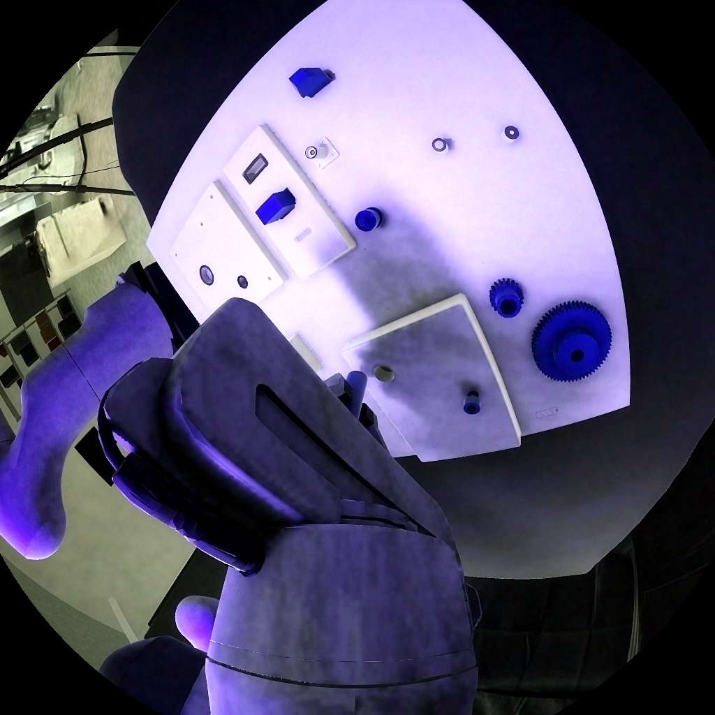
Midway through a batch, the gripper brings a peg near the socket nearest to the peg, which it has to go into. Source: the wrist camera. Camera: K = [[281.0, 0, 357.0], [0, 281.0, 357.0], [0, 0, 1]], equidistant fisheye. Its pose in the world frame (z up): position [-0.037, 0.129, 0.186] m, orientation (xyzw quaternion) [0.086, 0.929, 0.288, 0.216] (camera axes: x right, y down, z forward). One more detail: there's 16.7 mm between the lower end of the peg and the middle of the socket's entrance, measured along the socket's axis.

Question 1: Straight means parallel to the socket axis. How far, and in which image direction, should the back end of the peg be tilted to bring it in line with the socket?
9° to the left
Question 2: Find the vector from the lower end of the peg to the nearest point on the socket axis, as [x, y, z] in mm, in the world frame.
[-14.4, 8.9, 0.0]
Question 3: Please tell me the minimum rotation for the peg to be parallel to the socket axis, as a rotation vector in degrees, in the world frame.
[0, 10, 0]
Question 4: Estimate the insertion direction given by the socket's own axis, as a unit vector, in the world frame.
[0.00, 0.00, -1.00]
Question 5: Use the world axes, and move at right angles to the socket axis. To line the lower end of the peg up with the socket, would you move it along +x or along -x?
-x
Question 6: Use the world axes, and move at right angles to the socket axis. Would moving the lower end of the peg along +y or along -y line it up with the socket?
+y
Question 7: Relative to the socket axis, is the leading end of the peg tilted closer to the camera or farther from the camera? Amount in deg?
6° farther
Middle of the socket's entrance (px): (383, 374)
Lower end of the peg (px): (357, 378)
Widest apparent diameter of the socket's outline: 21 px
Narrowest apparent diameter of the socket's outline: 15 px
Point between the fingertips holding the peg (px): (349, 398)
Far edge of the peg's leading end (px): (354, 385)
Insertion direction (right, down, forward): [0.35, -0.57, 0.74]
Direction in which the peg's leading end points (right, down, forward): [0.18, -0.56, 0.81]
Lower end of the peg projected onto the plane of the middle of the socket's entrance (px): (364, 365)
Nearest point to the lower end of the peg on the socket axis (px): (377, 387)
